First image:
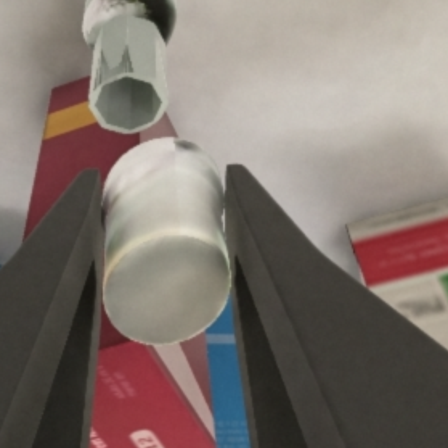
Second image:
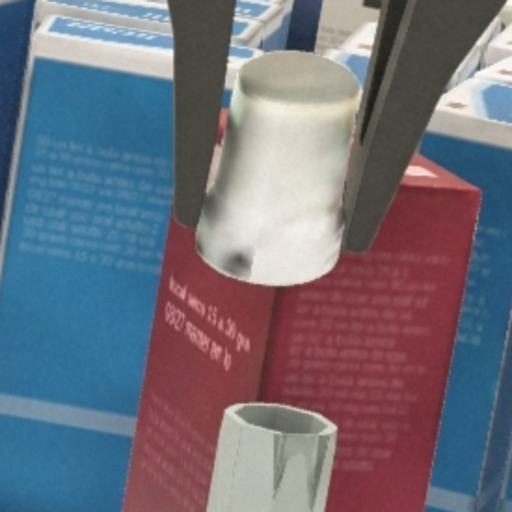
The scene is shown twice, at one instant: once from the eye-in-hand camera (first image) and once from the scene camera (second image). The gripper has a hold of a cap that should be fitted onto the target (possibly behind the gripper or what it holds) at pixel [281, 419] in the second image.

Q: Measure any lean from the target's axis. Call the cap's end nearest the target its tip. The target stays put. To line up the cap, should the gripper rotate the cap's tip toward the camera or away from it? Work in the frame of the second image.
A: Rotate the tip 18° toward the camera.

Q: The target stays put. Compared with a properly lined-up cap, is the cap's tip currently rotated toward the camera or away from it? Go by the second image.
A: The tip is rotated 18° away from the camera.

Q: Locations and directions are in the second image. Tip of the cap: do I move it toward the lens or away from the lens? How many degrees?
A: Toward the lens, 18°

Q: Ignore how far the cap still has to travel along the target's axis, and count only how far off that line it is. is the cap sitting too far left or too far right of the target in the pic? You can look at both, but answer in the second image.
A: too far left

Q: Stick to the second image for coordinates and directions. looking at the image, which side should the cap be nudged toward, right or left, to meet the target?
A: right
